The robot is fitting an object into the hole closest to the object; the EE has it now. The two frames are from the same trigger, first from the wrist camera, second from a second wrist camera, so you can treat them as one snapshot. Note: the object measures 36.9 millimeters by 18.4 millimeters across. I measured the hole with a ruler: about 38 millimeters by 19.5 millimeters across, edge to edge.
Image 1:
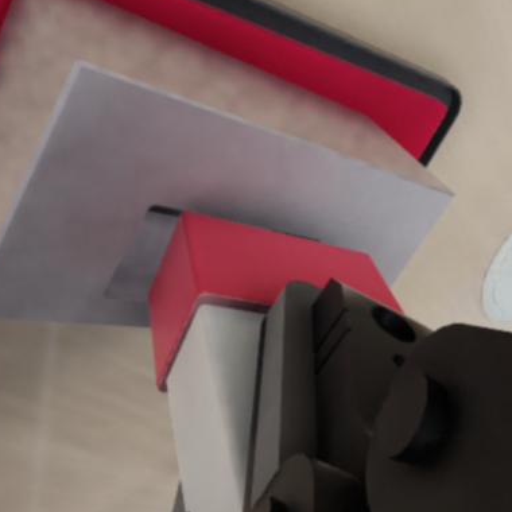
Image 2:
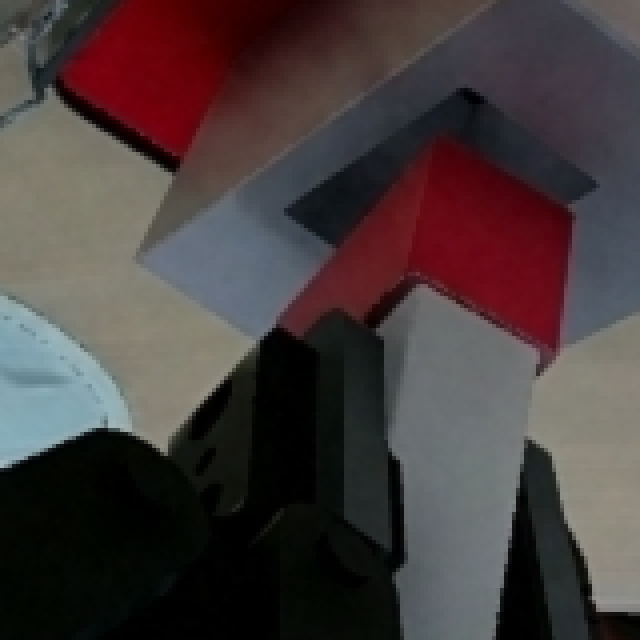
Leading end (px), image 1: x=264, y=274
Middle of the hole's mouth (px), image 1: x=222, y=266
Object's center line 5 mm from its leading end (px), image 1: x=270, y=291
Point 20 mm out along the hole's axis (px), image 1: x=268, y=343
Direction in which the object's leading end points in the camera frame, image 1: [-0.32, -0.50, 0.81]
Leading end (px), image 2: x=420, y=269
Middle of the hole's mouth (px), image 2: x=433, y=199
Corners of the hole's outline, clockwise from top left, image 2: x=280, y=211, x=465, y=84, x=602, y=185, x=405, y=296
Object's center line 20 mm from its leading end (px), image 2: x=393, y=396
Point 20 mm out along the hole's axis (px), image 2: x=380, y=340
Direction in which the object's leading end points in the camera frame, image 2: [0.13, -0.58, 0.80]
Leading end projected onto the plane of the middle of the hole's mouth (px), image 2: x=434, y=229
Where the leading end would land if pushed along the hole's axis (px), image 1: x=250, y=254
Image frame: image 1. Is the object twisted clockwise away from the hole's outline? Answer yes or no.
No
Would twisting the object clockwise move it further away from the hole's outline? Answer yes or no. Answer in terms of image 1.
No
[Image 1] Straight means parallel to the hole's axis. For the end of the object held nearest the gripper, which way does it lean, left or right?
left
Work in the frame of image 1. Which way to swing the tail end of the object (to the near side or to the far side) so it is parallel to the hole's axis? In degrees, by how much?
Far side, 11°
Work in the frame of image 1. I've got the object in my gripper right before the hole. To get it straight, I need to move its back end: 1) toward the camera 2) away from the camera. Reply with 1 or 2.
2
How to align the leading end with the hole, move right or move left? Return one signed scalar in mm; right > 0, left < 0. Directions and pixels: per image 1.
-6
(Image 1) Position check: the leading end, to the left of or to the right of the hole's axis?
Right
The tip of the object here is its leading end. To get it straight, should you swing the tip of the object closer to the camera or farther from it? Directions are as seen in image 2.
closer
